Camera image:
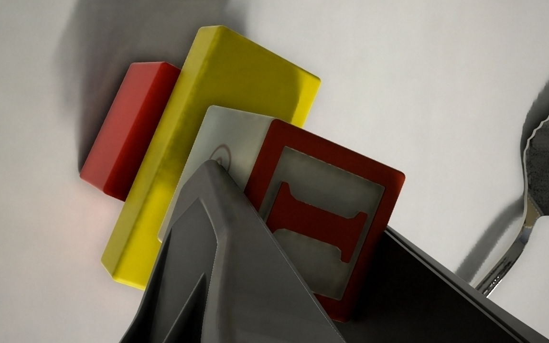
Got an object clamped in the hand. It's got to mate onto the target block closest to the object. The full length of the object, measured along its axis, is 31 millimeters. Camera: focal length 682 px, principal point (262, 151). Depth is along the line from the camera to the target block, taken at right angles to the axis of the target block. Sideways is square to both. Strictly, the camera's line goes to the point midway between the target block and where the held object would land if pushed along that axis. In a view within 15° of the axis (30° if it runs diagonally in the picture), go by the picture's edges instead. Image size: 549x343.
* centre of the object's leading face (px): (243, 193)
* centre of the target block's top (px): (223, 175)
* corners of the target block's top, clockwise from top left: (220, 24), (325, 79), (226, 317), (110, 281)
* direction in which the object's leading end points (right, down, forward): [-0.42, -0.15, 0.90]
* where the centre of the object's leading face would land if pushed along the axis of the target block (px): (227, 185)
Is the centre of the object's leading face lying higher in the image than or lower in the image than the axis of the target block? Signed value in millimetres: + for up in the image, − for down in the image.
-1.7
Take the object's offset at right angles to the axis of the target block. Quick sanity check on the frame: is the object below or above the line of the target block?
Below
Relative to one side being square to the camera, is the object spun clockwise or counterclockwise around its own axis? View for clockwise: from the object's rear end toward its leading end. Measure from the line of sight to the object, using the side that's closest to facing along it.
counterclockwise
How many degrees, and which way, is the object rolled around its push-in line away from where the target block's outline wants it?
2° counterclockwise.
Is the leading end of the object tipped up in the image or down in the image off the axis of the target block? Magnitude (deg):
1° up
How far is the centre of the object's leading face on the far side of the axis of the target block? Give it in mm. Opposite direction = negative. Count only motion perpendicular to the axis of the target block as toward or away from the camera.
+2.0
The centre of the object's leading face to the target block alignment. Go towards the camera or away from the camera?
towards
